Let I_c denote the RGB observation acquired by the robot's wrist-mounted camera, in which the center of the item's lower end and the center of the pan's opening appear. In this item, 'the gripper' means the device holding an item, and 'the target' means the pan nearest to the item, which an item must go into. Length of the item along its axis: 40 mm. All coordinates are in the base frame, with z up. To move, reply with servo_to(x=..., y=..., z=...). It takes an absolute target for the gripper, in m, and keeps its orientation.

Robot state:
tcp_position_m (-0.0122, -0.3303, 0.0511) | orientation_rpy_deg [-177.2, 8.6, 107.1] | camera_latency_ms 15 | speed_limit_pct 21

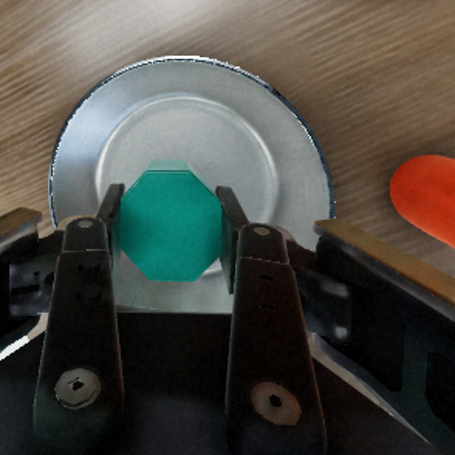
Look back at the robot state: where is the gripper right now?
(-0.0122, -0.3303, 0.0511)
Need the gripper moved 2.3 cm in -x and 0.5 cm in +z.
servo_to(x=-0.0352, y=-0.3303, z=0.0561)
